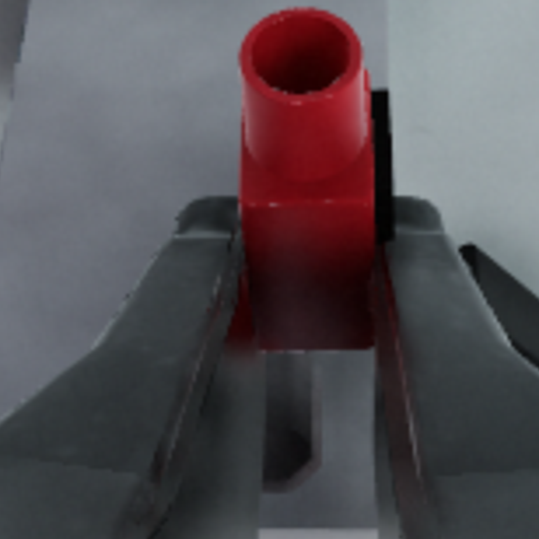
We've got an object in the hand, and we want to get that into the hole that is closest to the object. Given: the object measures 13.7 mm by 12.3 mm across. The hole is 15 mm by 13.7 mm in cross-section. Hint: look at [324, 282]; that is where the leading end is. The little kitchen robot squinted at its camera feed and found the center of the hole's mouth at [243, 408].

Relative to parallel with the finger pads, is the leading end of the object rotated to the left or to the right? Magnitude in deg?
0 degrees

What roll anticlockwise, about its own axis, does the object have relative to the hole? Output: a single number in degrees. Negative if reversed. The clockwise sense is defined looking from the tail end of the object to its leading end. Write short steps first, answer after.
Across its leading end, its midline runs from [255, 284] to [393, 281]
Matched to the hole, that would run from [255, 283] to [393, 282]
So it's rolled about 1° anticlockwise
=> 1

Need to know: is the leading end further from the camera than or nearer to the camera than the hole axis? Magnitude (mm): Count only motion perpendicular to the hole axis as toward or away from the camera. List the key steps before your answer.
Leading end at [324, 282], hole at [243, 408]
Gap along the axis ≈ 19.9 mm
Pushed straight in, it lands at [327, 387]
Its miss has a component of 14.0 px further from the camera
Scale that way ≈ 9.33 px/mm
Offset = 14.0 / 9.33 = 1.5 mm
=> Further, 1.5 mm

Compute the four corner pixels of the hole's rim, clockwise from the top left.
[179, 339], [313, 339], [311, 482], [167, 481]

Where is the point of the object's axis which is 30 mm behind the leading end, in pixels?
[312, 78]

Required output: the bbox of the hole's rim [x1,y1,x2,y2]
[167, 339, 313, 482]

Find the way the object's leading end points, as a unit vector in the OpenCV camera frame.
[0.03, 0.66, 0.75]

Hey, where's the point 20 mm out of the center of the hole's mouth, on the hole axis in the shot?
[231, 304]

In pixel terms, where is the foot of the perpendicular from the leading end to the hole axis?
[231, 304]

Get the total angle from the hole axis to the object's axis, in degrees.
1 degree
